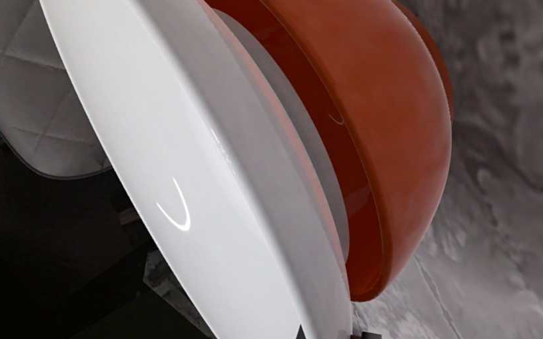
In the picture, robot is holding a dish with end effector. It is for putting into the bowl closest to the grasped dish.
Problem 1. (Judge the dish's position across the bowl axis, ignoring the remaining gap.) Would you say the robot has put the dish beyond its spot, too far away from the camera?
No

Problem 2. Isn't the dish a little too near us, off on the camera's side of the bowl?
Yes

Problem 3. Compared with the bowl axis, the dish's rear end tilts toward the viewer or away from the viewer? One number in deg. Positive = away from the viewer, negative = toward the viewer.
-0.2

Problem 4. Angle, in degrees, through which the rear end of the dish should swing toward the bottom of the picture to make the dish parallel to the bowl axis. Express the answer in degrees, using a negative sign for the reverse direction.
1.0

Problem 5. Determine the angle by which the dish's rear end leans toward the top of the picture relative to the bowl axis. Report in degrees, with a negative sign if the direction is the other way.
1.0
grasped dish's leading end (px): (259, 150)
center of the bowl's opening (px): (265, 146)
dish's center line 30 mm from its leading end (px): (171, 197)
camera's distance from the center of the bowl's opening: 18.7 cm
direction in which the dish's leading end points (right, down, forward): [0.81, -0.48, 0.34]
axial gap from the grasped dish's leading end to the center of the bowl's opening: 4.0 mm
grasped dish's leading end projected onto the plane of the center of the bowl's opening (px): (270, 144)
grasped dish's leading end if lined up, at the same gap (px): (254, 152)
